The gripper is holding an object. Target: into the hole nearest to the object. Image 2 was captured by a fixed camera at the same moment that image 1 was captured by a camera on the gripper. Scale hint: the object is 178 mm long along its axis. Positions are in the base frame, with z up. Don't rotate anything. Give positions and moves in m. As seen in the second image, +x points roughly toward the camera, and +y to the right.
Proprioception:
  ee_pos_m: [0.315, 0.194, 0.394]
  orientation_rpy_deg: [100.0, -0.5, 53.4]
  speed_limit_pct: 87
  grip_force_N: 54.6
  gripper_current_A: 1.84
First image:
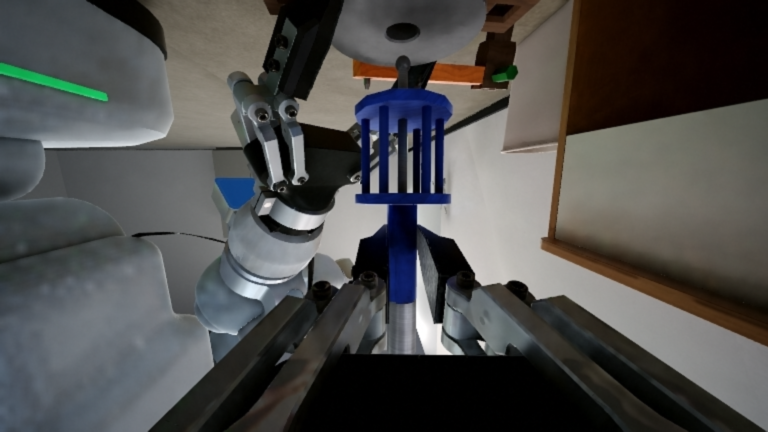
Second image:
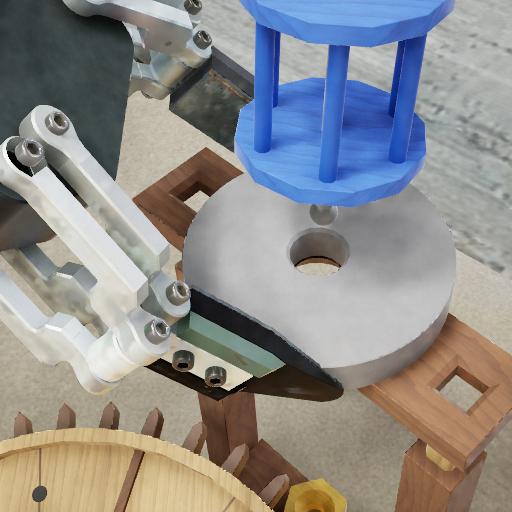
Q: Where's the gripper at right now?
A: [0.315, 0.194, 0.394]
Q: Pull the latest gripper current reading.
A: 1.84 A
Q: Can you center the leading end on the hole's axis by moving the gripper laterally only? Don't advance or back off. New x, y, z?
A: [0.316, 0.193, 0.394]
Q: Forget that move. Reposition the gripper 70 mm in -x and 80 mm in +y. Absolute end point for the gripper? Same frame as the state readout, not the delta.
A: [0.245, 0.274, 0.394]
